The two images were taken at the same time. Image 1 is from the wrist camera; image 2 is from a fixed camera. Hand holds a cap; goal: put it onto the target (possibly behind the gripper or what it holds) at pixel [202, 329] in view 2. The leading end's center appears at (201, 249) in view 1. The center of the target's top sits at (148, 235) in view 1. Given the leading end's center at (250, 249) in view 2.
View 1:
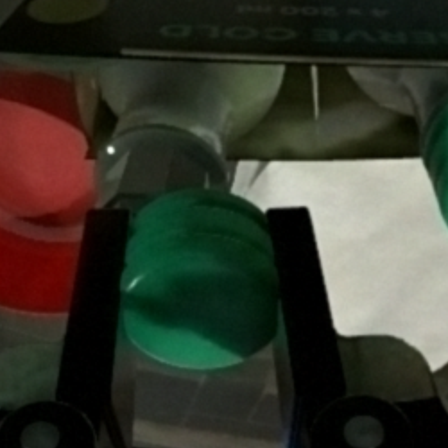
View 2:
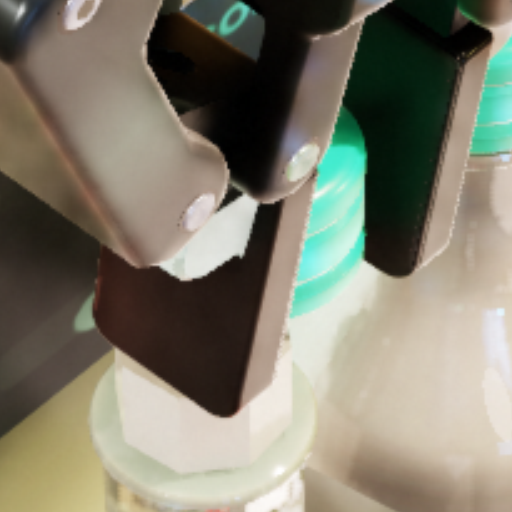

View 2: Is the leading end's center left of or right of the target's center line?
Right
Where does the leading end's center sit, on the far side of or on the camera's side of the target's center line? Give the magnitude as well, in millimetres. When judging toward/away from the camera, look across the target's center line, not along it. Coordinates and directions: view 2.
Far side, 8.2 mm
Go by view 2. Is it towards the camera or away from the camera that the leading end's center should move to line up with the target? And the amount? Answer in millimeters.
Towards, 8.2 mm
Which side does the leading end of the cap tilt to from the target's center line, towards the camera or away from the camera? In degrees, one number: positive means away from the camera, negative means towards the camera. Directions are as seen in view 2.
-6
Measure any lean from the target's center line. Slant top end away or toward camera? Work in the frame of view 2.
toward
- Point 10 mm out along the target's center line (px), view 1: (139, 275)
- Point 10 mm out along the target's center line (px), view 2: (201, 270)
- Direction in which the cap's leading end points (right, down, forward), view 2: [-0.02, 0.76, 0.65]
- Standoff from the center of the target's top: 4.4 mm
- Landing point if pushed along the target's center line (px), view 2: (249, 275)
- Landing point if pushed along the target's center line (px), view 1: (204, 231)
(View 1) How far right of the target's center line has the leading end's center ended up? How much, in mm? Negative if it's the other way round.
9.3
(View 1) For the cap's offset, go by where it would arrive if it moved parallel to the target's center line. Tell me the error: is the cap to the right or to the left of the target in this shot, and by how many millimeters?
To the right, 9.3 millimeters
